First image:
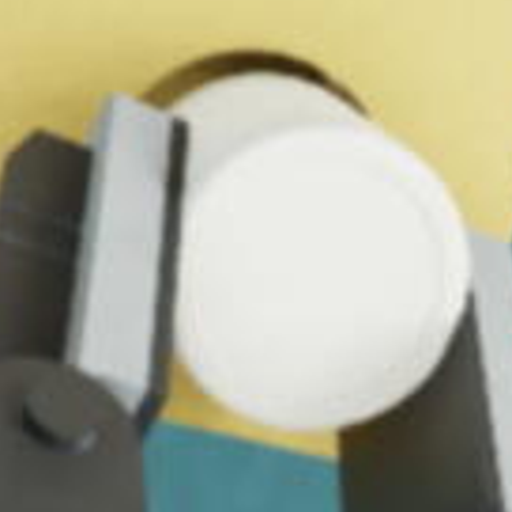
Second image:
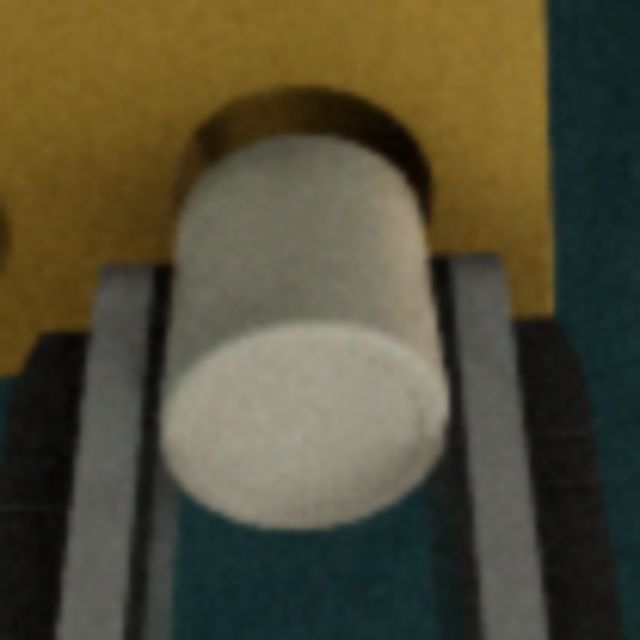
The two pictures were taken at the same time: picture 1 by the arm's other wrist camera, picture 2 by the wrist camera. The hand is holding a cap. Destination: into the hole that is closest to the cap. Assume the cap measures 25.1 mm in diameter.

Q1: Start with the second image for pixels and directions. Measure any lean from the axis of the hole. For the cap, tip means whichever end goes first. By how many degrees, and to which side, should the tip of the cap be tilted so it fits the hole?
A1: 4.0° to the right
